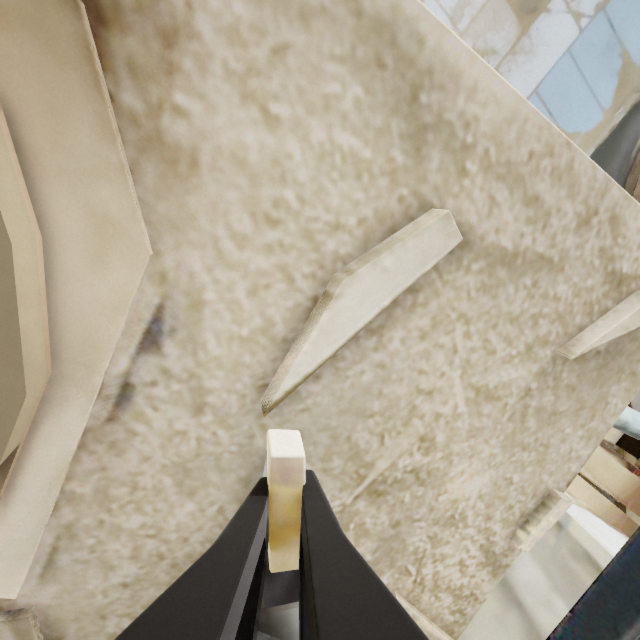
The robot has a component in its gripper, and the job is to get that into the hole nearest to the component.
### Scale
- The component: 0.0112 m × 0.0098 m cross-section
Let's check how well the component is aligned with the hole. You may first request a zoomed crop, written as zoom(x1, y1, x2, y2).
zoom(130, 400, 370, 640)
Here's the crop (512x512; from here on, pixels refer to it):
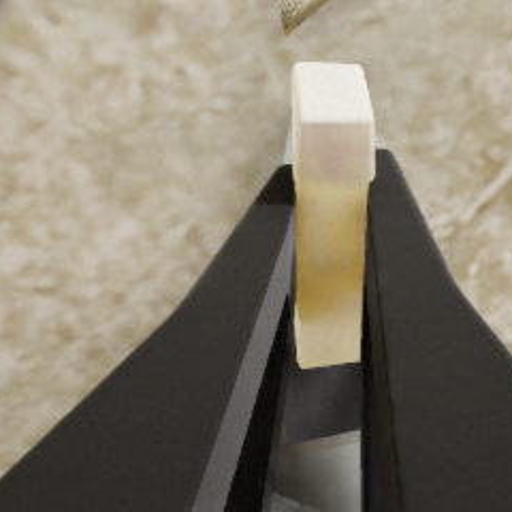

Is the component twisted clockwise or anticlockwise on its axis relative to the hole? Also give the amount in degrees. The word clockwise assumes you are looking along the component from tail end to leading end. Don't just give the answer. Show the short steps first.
Across its leading end, its midline runs from (294, 339) to (371, 327)
Matched to the hole, that would run from (295, 340) to (371, 325)
So it's rolled about 2° clockwise
Answer: 2° clockwise

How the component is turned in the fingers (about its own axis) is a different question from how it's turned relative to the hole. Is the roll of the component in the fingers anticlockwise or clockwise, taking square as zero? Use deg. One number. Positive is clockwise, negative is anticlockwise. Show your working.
Across its leading end, its midline runs from (294, 339) to (371, 327)
Square in the fingers, that would run from (295, 332) to (372, 333)
So it's rolled about 9° anticlockwise
Answer: -9

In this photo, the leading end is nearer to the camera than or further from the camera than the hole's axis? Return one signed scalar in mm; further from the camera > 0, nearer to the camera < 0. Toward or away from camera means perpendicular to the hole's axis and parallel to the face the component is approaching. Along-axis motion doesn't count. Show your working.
Leading end at (333, 333), hole at (331, 387)
Gap along the axis ≈ 5.2 mm
Pushed straight in, it lands at (333, 358)
Its miss has a component of 28.2 px further from the camera
Scale that way ≈ 6.92 px/mm
Offset = 28.2 / 6.92 = 4.1 mm
Answer: +4.1

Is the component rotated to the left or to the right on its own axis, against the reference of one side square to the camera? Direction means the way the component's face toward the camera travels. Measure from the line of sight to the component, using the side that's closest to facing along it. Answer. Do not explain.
Right

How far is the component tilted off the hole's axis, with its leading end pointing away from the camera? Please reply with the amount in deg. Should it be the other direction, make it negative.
+6

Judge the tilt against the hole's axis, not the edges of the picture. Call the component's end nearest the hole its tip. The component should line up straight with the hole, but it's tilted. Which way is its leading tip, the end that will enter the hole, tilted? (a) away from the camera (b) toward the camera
a

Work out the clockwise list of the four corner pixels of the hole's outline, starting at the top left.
(278, 353), (372, 335), (389, 423), (284, 446)

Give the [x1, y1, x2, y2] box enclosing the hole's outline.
[278, 335, 389, 446]

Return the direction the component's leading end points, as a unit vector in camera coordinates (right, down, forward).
[-0.04, 0.91, 0.42]

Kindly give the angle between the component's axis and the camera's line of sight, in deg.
32

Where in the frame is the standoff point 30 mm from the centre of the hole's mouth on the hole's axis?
(332, 223)
